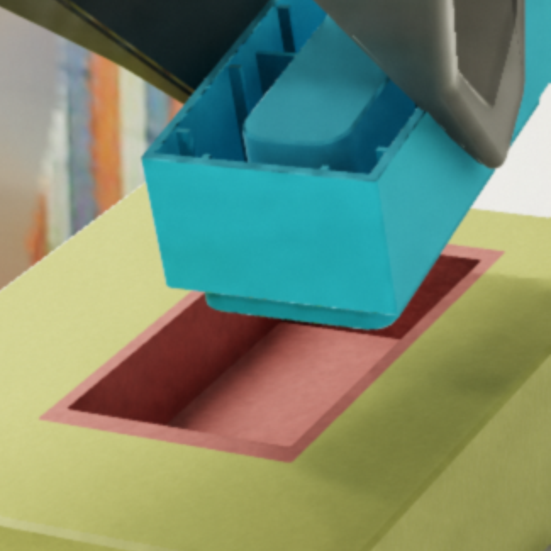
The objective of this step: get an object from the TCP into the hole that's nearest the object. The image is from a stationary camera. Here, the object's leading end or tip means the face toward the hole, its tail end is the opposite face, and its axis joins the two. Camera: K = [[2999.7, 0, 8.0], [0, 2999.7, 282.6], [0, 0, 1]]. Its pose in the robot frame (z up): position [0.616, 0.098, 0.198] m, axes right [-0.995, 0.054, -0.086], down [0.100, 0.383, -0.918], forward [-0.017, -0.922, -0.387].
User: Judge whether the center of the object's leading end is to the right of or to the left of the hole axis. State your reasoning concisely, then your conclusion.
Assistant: Leading end at (378,198), hole at (282,331)
Gap along the axis ≈ 22.6 mm
Pushed straight in, it lands at (385,354)
Its miss has a component of 101.4 px right
Scale that way ≈ 7.36 px/mm
Offset = 101.4 / 7.36 = 13.8 mm
Final answer: right
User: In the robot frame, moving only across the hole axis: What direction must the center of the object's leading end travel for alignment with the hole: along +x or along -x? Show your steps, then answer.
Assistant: Move right ≈ -13.8 mm, along [-0.99, 0.13, 0.00]
Move to the far side ≈ 9.1 mm, along [-0.13, -0.99, 0.00]
x: -13.8 × -0.99 + 9.1 × -0.13 = 12.5 mm
Final answer: +x
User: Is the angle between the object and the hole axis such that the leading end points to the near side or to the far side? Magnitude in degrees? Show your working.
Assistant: If it were straight, the object would be seen about 68° from end-on
It's seen about 58° from end-on
Its tail end leans 68 - 58 = 10° to the near side, so its leading end points to the far side
Final answer: 10 deg to the far side
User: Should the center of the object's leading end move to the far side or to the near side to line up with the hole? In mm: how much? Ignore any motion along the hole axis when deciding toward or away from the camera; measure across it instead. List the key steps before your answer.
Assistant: Leading end at (378,198), hole at (282,331)
Gap along the axis ≈ 22.6 mm
Pushed straight in, it lands at (385,354)
Its miss has a component of 27.3 px to the near side
Scale that way ≈ 3.01 px/mm
Offset = 27.3 / 3.01 = 9.1 mm
Final answer: 9.1 mm to the far side
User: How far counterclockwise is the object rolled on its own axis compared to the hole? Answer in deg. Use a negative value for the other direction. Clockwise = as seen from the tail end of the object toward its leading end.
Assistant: 1
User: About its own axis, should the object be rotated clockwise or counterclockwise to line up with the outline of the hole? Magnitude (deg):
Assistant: 1 deg clockwise
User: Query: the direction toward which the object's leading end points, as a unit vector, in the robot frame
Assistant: [-0.12, -0.16, -0.98]
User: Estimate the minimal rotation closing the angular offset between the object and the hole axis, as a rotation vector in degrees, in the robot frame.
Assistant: [9, -7, 0]
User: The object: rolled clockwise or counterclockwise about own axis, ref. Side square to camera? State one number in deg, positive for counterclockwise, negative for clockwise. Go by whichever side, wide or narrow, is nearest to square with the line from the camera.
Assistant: -27
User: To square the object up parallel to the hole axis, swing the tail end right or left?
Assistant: right
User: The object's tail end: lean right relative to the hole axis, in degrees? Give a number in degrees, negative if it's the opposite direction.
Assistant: -6
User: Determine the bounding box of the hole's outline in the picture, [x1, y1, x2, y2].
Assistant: [65, 232, 482, 447]
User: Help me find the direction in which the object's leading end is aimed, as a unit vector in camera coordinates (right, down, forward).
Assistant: [0.19, 0.83, 0.53]
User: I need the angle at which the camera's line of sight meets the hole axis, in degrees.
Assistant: 66
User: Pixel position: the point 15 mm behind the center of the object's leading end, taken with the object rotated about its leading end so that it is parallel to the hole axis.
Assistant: (374,91)
